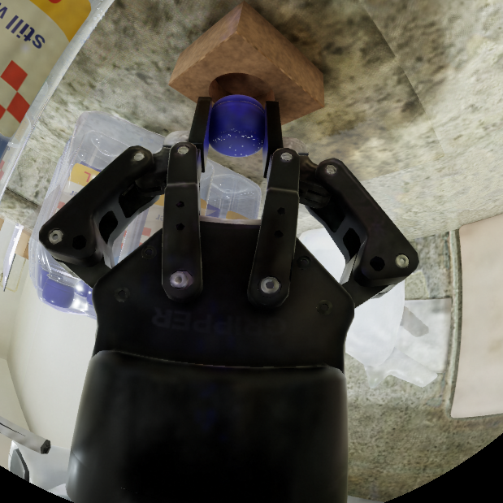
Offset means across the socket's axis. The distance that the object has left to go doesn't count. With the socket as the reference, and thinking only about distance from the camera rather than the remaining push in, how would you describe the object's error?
Further from the camera than the target

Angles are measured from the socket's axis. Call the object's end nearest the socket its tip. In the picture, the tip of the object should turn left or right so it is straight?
right
